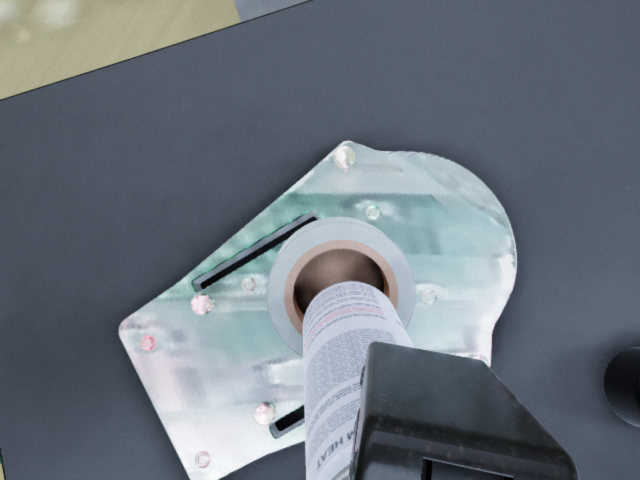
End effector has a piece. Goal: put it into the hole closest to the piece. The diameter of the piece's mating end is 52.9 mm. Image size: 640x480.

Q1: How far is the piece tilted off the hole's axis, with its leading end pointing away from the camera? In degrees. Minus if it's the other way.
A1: -6
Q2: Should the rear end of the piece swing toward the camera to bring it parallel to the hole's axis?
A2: yes
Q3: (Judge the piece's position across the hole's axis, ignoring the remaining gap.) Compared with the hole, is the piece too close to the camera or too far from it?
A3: Too far
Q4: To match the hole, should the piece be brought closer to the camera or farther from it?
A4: Closer
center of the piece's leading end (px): (349,323)
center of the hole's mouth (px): (341,296)
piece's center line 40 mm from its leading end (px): (357,357)
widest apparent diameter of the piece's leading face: 92 px
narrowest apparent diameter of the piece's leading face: 84 px
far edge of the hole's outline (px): (352,341)
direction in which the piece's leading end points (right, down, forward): [-0.04, -0.24, 0.97]
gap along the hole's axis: 0.34 cm
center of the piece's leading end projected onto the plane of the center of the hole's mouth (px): (348,321)
